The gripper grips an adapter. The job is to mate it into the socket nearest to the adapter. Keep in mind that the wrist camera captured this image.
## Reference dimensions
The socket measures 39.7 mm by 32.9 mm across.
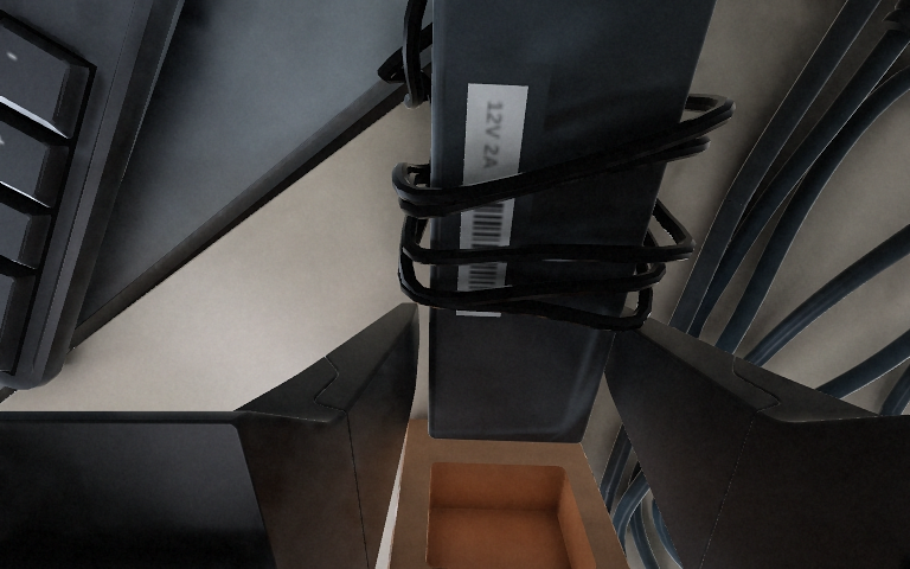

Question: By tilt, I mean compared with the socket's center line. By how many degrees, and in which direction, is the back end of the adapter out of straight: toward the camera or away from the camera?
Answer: 12°, toward the camera
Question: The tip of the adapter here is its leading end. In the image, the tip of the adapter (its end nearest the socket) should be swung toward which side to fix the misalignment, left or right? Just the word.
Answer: right
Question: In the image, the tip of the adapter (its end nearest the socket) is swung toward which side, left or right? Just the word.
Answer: left
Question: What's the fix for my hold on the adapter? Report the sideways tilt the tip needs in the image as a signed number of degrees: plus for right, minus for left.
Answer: 2°
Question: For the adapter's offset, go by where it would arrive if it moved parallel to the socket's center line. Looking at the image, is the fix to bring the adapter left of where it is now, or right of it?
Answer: The fix is to bring it right.
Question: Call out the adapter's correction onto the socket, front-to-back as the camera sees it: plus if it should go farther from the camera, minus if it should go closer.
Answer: -10.5 mm
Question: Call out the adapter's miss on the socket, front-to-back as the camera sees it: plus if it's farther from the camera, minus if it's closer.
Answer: +10.5 mm
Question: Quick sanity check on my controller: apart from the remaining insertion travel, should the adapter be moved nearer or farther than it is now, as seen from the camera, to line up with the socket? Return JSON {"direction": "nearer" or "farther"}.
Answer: {"direction": "nearer"}
